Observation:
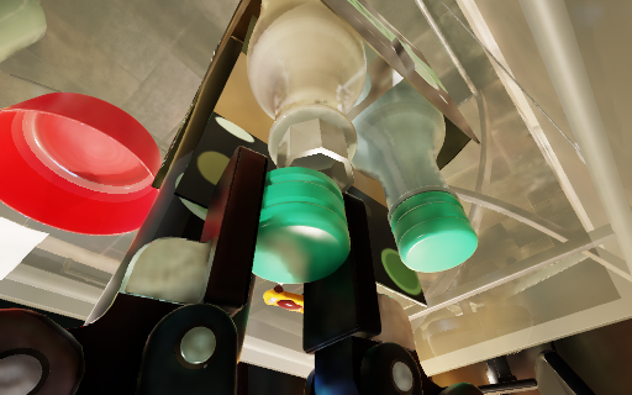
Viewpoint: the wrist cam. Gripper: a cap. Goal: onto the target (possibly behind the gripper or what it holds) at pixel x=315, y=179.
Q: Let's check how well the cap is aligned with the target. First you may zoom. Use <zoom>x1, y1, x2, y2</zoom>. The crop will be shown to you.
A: <zoom>160, 50, 400, 290</zoom>
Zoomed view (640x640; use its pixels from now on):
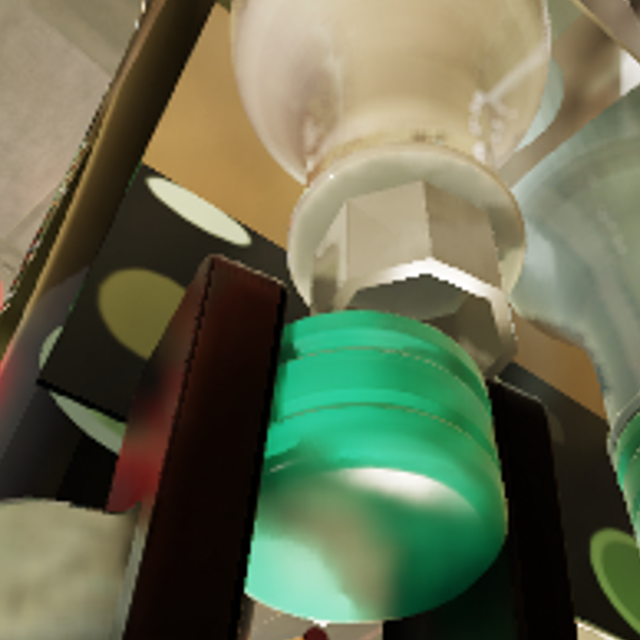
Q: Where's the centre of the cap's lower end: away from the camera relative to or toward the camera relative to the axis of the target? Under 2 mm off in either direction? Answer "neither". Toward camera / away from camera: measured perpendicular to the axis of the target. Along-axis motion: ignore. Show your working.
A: Leading end at x=357, y=410, target at x=414, y=345
Gap along the axis ≈ 3.8 mm
Pushed straight on, it lands at x=357, y=383
Its miss has a component of 35.5 px away from the camera
Scale that way ≈ 7.42 px/mm
Offset = 35.5 / 7.42 = 4.8 mm
So: Away
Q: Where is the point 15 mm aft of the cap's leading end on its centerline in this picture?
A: x=359, y=535
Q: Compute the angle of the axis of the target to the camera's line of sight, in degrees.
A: 42°
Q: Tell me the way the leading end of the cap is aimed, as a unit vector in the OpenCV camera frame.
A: [-0.06, -0.70, 0.72]
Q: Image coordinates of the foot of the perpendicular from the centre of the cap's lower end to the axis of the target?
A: x=417, y=372
